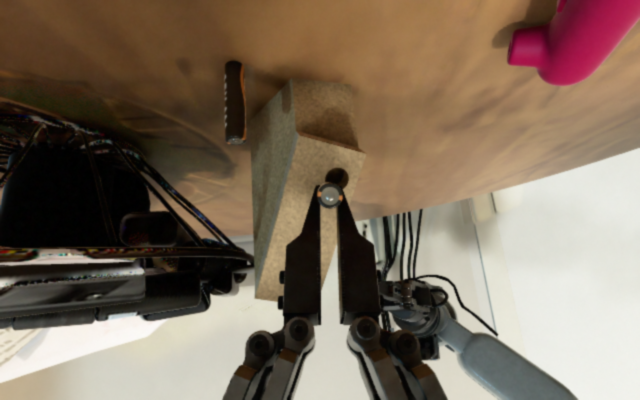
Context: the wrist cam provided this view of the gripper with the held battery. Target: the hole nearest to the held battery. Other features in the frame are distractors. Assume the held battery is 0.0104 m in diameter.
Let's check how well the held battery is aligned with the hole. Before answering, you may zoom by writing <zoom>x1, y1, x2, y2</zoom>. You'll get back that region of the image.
<zoom>280, 160, 380, 260</zoom>
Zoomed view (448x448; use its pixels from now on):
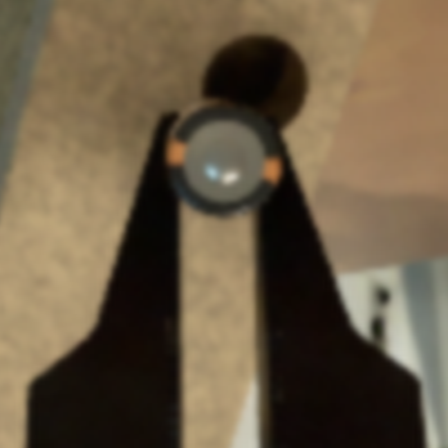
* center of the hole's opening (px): (255, 87)
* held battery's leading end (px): (209, 142)
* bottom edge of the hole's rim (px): (254, 139)
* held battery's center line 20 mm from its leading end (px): (215, 150)
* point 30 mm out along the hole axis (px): (319, 163)
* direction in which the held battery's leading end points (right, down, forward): [-0.01, -0.06, 1.00]
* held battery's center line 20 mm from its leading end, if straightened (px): (244, 197)
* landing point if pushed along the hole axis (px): (204, 135)
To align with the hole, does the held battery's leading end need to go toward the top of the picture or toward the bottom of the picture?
up
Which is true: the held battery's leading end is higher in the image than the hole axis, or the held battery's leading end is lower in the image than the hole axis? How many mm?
6 mm lower
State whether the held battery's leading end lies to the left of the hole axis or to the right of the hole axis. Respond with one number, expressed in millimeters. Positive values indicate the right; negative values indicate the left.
-6
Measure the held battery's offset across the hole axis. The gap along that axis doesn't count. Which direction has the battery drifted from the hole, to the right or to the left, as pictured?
It has drifted to the left.
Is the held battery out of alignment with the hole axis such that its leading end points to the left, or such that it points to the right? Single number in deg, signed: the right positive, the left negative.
8.6
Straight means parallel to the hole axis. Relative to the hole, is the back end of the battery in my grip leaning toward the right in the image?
No
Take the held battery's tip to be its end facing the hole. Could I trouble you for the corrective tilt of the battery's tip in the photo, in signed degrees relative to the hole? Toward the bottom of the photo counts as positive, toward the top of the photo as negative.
-15.1°
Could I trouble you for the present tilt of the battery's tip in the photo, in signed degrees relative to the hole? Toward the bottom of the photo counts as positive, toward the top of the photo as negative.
+15.1°
